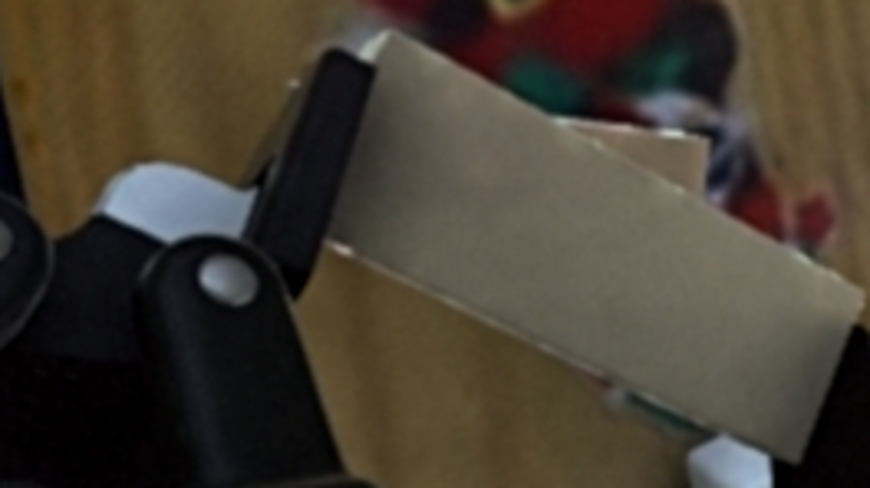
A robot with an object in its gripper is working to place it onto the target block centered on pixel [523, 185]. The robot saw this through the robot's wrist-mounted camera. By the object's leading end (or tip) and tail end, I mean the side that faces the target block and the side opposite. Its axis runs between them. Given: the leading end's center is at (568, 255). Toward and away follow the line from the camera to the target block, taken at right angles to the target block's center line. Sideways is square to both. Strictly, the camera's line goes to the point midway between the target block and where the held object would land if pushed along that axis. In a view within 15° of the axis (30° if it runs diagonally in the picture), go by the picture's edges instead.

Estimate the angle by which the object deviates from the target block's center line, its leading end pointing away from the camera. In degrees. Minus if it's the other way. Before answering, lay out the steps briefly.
Leading end at (568, 255)
10 mm back along its center line: (596, 258)
If it were straight, that would be at (599, 269)
The difference has a component of 7.0 px nearer to the camera
At about 6.92 px/mm, that's 7.0 / 6.92 = 1.0 mm
Its tail end leans asin(1.0 / 10) = 6° that way, so its leading end points further from the camera
Answer: 6
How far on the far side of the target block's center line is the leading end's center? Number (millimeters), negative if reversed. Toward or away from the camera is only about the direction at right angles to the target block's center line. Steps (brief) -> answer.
Leading end at (568, 255), target block at (523, 185)
Gap along the axis ≈ 52.1 mm
Pushed straight on, it lands at (451, 199)
Its miss has a component of 60.2 px nearer to the camera
Scale that way ≈ 5.3 px/mm
Offset = 60.2 / 5.3 = 11.4 mm
Answer: -11.4
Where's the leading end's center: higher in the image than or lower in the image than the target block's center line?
lower
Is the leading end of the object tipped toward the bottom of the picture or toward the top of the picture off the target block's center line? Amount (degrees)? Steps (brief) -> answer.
Leading end at (568, 255)
10 mm back along its center line: (596, 258)
If it were straight, that would be at (599, 269)
The difference has a component of 9.6 px toward the top of the picture
At about 7.96 px/mm, that's 9.6 / 7.96 = 1.2 mm
Its tail end leans asin(1.2 / 10) = 7° that way, so its leading end points toward the bottom of the picture
Answer: 7° down
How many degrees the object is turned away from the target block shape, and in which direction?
22° clockwise
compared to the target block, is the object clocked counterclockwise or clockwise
clockwise
